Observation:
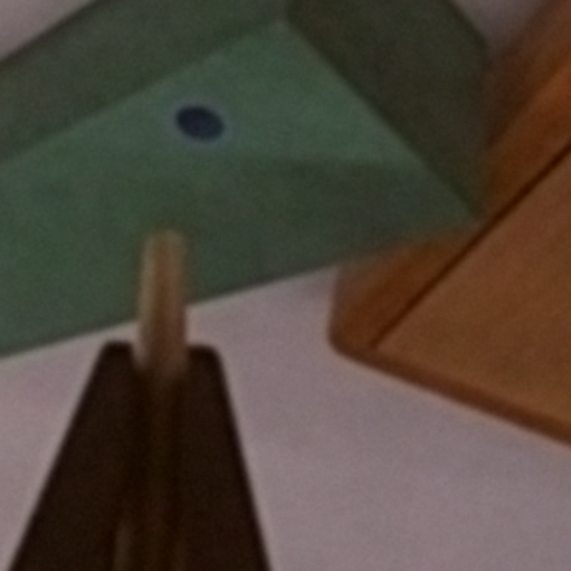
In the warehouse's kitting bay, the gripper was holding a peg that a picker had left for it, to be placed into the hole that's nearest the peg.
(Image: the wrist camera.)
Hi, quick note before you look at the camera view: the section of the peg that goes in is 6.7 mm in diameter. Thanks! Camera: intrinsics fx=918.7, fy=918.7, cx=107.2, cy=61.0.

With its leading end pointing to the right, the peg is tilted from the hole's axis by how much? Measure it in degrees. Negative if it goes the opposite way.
-13

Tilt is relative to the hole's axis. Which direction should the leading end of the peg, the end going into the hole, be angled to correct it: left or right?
right

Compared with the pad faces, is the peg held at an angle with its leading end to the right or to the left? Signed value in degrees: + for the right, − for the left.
-1

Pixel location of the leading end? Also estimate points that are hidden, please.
(165, 241)

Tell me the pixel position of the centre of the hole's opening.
(199, 123)

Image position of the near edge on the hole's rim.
(204, 107)

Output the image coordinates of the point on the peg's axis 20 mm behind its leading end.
(160, 391)

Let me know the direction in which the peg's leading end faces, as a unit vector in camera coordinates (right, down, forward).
[0.08, -0.71, 0.70]

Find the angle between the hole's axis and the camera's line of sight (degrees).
49

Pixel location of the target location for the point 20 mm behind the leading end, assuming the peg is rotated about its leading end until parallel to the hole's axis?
(122, 383)

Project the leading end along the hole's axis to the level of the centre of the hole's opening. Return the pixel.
(201, 125)
